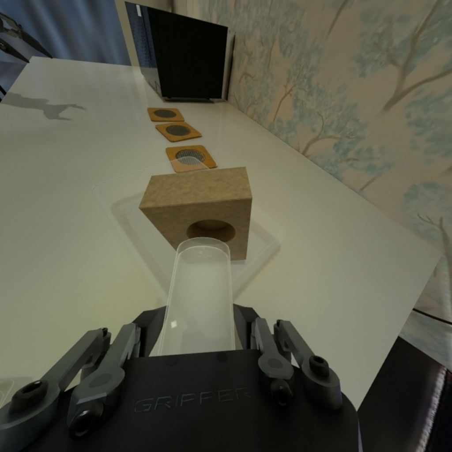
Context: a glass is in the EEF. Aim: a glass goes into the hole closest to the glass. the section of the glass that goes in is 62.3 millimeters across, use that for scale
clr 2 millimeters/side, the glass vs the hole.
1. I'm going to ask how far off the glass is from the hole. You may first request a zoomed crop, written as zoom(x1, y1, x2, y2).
zoom(100, 160, 320, 380)
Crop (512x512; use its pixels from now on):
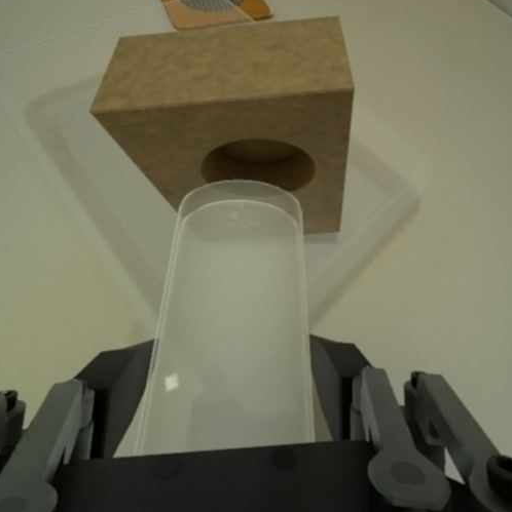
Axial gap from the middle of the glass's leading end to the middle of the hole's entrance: 25 mm
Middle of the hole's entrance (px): [259, 173]
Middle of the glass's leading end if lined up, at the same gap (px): [258, 212]
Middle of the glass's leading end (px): [242, 207]
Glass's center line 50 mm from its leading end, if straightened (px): [237, 311]
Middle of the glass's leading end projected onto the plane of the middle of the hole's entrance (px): [244, 167]
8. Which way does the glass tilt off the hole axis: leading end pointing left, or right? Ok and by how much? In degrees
Right, 1°
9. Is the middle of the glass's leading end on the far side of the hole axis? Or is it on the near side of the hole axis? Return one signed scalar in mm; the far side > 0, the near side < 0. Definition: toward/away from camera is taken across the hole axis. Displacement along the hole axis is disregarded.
-5
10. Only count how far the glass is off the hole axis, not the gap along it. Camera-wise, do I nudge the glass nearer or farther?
farther
